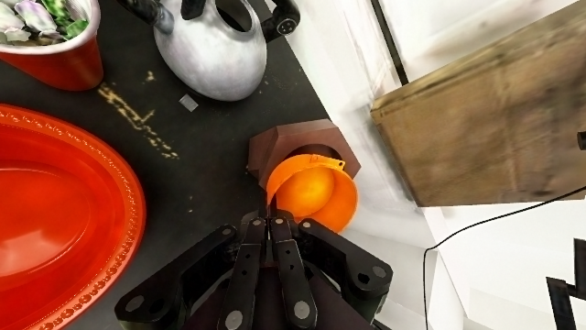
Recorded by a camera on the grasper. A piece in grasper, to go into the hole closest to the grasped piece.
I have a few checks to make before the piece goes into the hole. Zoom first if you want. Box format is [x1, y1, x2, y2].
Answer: [240, 100, 430, 290]
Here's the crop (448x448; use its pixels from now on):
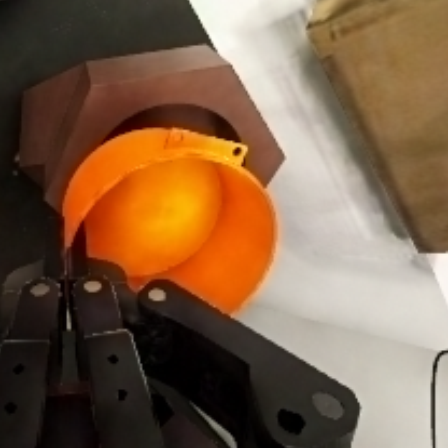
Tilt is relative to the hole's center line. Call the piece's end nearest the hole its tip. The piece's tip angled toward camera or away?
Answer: away
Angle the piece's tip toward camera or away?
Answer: toward
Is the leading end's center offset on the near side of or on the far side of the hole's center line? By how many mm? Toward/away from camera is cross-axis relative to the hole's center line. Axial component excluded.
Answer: near side, 9 mm
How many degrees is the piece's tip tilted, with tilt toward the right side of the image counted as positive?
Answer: -6°
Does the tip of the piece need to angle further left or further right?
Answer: Further right
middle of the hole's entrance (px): (168, 178)
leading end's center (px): (145, 206)
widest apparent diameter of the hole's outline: 161 px
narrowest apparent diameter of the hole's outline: 132 px
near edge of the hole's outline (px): (143, 110)
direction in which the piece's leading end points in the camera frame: [-0.21, -0.35, 0.91]
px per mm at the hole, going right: 1.9
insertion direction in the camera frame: [-0.15, -0.48, 0.86]
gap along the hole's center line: 27 mm
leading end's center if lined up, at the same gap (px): (181, 208)
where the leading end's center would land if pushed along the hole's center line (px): (136, 176)
